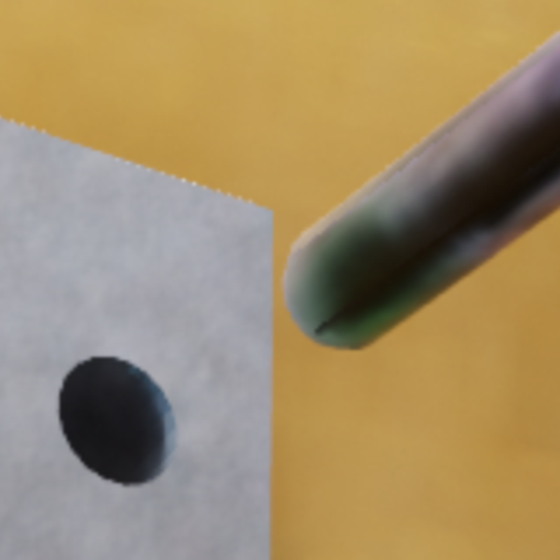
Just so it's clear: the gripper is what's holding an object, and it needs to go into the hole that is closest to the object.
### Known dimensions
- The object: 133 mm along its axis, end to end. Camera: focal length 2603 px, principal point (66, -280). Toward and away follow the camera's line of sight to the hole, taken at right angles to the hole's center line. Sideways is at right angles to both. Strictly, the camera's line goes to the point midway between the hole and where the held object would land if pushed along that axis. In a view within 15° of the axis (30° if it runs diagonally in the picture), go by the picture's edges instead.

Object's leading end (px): (319, 302)
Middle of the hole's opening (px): (118, 419)
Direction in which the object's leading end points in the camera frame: [-0.54, 0.58, 0.61]
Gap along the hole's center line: 27 mm
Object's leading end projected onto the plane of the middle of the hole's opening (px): (148, 470)
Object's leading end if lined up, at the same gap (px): (284, 249)

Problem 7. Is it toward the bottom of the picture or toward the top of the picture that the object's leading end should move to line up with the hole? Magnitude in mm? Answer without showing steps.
Up, 4 mm

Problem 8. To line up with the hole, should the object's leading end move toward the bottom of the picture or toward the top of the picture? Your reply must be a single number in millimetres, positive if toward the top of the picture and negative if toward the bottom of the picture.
+4

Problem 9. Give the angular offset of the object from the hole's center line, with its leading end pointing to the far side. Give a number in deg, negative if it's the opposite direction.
-4

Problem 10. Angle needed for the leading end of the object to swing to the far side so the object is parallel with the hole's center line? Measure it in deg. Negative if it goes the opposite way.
+4
